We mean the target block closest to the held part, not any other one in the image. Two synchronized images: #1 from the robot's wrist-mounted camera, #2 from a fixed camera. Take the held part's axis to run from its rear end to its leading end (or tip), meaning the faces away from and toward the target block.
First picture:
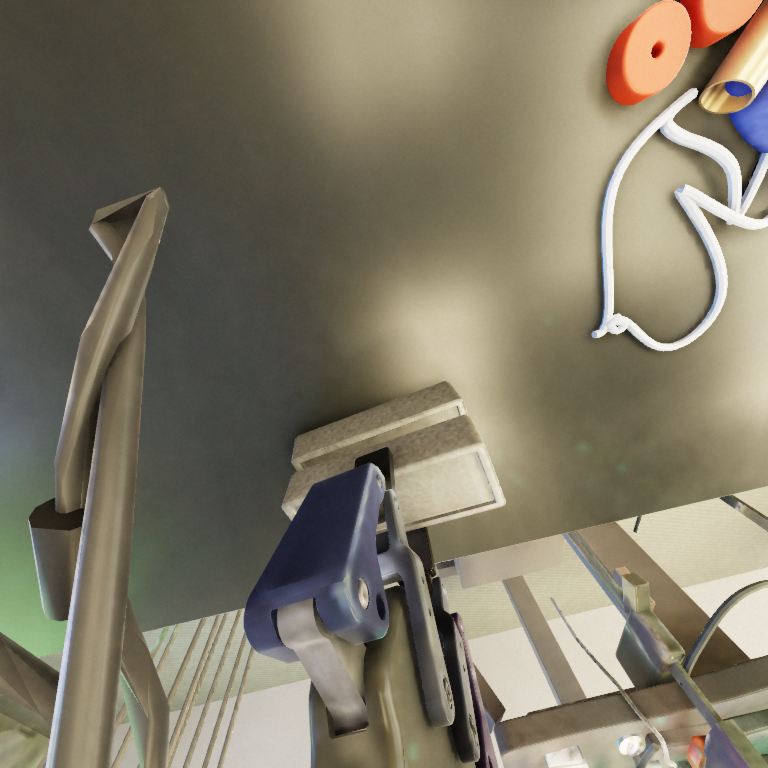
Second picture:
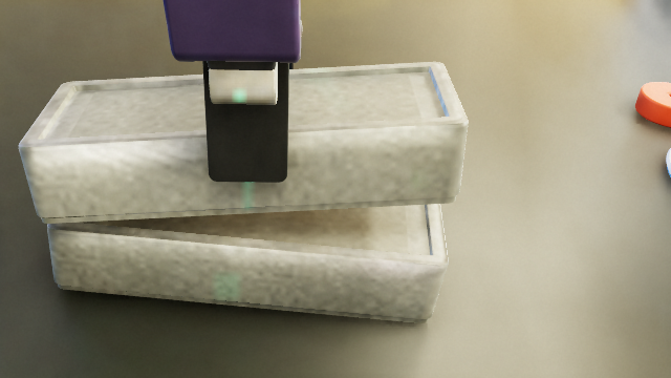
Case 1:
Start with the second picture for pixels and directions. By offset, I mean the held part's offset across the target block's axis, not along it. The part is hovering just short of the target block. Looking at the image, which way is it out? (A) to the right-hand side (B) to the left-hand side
B

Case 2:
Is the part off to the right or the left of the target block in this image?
The left

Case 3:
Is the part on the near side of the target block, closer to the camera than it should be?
Yes

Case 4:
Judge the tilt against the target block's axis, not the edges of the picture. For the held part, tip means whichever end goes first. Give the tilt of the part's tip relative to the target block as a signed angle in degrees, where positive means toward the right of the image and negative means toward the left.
+8°

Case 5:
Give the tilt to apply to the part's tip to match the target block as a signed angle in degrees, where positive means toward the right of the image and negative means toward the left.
-8°

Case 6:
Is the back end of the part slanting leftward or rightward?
It slants leftward.

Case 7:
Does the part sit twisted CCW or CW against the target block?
It sits twisted 4° CCW.

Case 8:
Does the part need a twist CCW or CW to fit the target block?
It needs a 4° twist CW.

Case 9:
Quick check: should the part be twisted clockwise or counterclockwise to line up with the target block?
clockwise

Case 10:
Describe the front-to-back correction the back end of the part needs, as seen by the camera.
Leaning toward the camera
